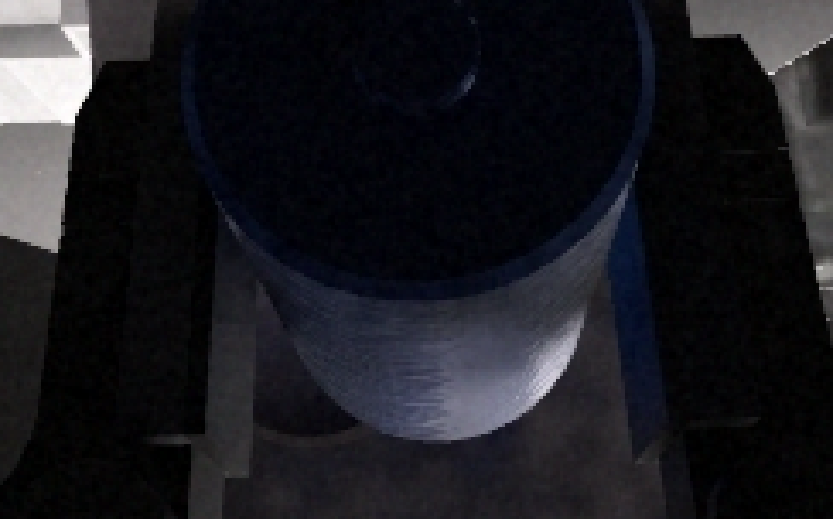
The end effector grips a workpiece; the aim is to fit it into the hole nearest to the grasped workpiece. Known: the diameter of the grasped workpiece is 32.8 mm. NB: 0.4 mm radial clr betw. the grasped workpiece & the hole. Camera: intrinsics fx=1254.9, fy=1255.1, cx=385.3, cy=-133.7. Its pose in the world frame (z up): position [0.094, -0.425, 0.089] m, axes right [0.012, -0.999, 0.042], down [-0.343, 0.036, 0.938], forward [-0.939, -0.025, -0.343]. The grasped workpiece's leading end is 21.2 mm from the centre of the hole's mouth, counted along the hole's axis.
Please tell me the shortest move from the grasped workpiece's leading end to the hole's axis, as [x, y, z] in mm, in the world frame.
[0.8, 12.6, 1.0]
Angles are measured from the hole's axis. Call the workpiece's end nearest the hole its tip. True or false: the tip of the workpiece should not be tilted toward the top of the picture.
False
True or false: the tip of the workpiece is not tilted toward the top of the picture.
True
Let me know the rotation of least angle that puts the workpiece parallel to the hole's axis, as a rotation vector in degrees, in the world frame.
[-1, -13, -7]
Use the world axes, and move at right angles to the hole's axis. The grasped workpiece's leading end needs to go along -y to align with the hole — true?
No
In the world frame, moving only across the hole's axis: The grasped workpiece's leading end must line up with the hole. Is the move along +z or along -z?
+z
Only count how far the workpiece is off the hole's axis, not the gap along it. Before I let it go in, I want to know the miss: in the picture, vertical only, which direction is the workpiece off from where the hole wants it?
Up
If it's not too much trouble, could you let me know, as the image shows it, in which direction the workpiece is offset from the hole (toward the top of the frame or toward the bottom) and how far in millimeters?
Toward the top of the frame, 1.5 mm
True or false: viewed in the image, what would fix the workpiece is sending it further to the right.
False
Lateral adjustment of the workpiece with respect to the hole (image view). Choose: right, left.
Left
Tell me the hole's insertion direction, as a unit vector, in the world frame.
[-1.00, 0.06, 0.00]
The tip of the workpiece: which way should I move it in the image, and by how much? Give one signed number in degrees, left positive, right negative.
7°
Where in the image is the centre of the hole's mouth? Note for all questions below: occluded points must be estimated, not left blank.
[314, 298]
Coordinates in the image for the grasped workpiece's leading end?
[434, 279]
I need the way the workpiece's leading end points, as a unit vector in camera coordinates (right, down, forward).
[0.05, 0.54, 0.84]
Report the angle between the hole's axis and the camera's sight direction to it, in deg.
2 degrees
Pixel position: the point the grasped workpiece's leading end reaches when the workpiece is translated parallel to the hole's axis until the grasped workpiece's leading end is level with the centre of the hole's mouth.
[415, 285]
